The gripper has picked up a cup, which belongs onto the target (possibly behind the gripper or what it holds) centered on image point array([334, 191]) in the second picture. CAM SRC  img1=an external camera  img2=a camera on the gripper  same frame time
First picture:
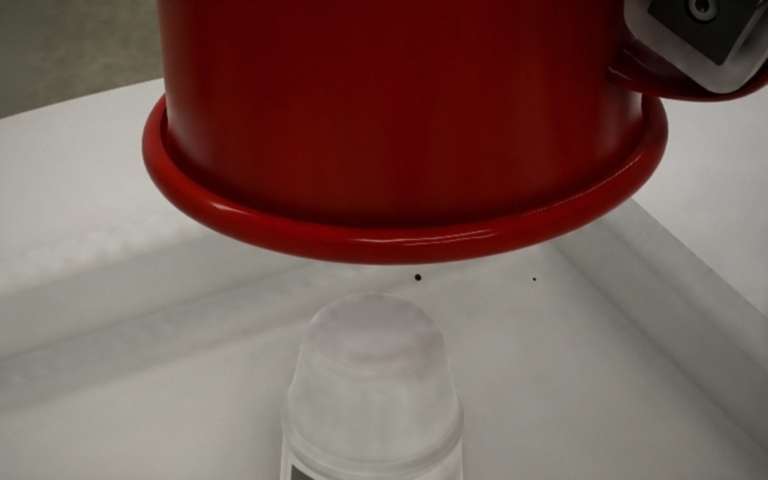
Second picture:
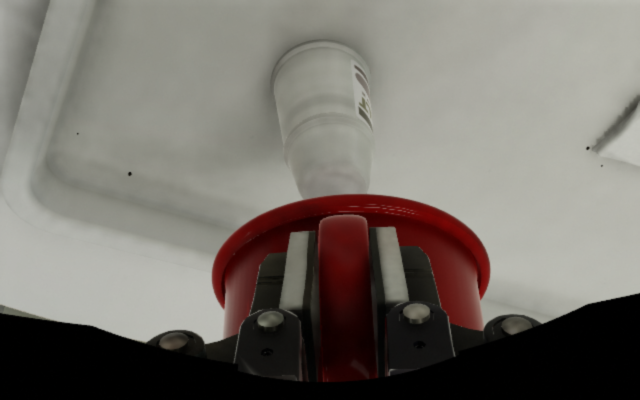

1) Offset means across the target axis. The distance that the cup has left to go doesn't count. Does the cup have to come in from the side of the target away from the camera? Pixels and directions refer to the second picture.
No
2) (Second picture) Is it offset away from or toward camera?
Toward
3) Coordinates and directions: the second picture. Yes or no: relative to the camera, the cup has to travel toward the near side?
No
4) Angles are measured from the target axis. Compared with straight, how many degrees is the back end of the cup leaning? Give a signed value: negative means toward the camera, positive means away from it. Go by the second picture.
+6°
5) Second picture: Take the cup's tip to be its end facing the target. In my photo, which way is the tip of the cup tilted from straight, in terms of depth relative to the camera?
Toward the camera
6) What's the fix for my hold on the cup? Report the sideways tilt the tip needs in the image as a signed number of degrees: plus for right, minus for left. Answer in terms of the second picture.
-4°
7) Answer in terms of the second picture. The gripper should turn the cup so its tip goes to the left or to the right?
So the tip goes to the left.
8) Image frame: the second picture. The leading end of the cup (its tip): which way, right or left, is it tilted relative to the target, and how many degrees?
Right, 4°
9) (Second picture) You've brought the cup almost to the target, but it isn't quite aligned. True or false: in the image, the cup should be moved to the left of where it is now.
True
